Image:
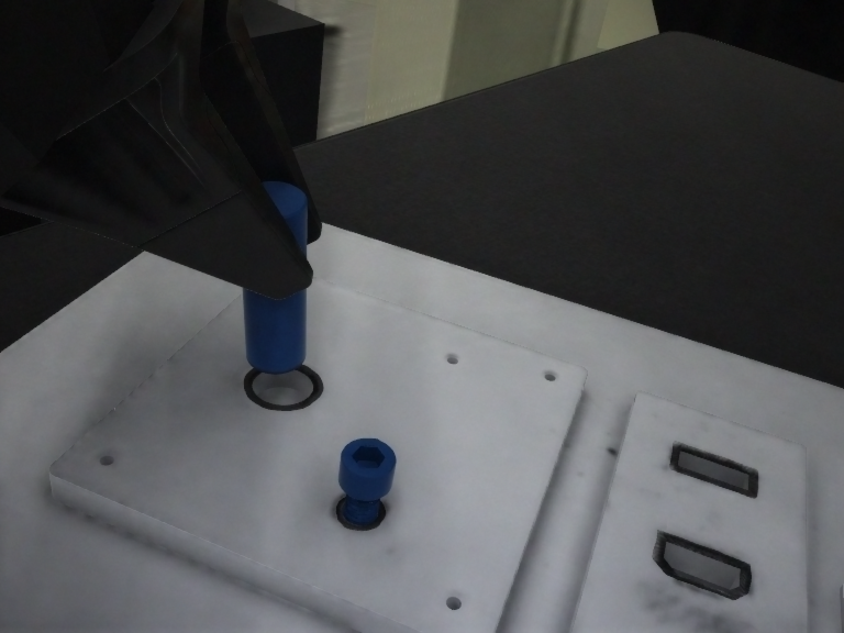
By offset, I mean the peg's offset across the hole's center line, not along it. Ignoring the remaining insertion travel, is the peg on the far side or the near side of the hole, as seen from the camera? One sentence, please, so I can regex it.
It is on the near side.

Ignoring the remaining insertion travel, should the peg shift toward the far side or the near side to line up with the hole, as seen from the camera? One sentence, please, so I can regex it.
It should shift toward the far side.

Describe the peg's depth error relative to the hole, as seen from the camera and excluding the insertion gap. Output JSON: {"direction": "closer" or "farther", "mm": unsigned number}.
{"direction": "closer", "mm": 3.0}

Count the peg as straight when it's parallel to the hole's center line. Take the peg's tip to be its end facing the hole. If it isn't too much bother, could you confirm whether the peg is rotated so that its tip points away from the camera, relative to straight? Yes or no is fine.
Yes

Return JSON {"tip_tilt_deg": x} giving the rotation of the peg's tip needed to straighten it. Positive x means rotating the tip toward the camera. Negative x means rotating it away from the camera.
{"tip_tilt_deg": 5.5}

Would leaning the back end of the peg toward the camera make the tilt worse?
Yes

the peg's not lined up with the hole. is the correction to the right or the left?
to the right

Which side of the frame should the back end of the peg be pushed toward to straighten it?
Right

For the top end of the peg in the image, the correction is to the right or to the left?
right
